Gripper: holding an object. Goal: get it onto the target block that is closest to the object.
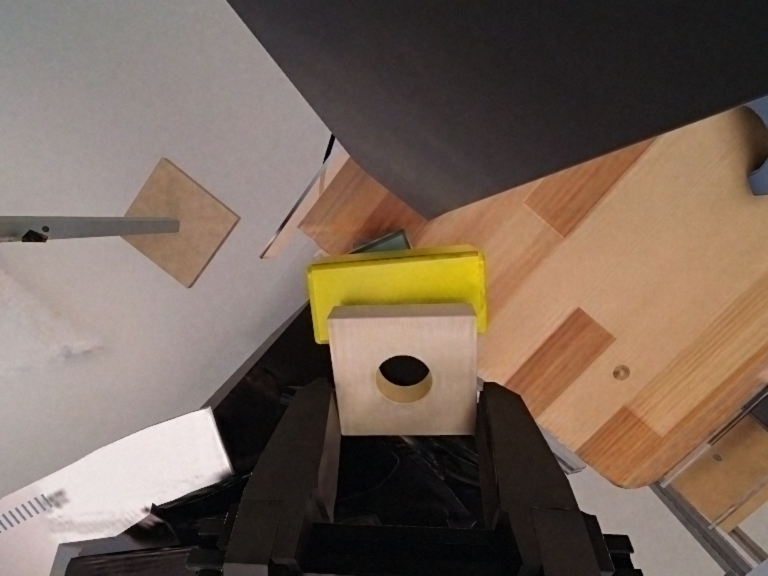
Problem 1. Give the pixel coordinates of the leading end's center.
(405, 362)
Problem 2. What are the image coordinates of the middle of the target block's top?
(396, 299)
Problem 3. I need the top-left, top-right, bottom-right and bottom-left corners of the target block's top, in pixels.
(304, 265), (484, 250), (488, 333), (315, 345)
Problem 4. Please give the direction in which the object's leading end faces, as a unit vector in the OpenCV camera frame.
[0.07, -0.34, 0.94]
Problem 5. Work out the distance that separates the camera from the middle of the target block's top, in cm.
13.0 cm
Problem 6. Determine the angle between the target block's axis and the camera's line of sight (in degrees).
12
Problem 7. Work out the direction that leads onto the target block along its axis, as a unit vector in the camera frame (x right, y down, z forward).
[0.06, -0.18, 0.98]
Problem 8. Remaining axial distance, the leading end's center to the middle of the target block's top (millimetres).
Unclear when looking along the axis: probably 0 to 11 mm. A look from the side would settle it.
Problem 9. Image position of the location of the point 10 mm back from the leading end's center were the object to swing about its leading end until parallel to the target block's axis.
(405, 374)
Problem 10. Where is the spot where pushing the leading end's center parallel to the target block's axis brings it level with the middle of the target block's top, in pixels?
(405, 355)
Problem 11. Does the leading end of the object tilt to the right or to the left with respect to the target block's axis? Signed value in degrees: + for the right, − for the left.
0
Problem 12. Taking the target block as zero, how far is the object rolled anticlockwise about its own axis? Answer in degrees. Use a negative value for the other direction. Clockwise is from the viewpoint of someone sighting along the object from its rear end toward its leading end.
-2
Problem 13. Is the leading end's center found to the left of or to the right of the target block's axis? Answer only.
right
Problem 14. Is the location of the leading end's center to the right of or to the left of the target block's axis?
right
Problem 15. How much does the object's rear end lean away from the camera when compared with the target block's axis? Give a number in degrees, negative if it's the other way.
9
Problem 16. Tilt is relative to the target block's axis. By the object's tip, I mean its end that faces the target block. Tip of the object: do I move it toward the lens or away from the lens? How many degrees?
Away from the lens, 9°
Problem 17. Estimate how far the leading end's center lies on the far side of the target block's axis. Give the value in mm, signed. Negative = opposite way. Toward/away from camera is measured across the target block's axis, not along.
20
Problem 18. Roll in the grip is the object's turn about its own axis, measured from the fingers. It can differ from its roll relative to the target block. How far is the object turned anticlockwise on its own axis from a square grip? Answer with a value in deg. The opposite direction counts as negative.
1
